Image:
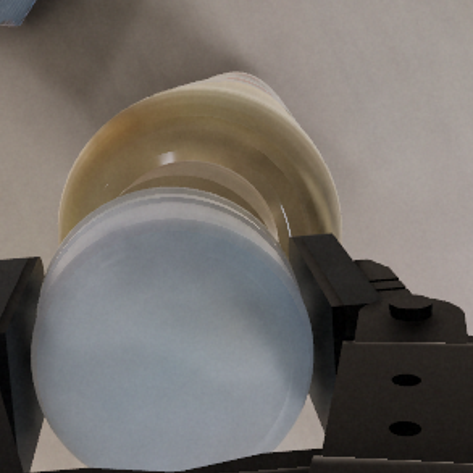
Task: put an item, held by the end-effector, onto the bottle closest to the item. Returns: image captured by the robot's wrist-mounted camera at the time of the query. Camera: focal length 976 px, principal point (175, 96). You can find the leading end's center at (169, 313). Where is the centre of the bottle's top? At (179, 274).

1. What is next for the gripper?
Tilt the item's back end 7° left and 5° up in the image, pivoting on its leading end. Move the item 2 mm up in the image. Then guide it straight on.
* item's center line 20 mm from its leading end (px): (173, 363)
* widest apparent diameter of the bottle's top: 201 px
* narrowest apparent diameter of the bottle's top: 195 px
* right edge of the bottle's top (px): (280, 276)
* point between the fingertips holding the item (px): (170, 317)
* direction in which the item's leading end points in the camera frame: [-0.03, -0.12, 0.99]
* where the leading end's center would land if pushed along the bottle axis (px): (180, 286)
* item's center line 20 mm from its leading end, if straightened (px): (154, 351)
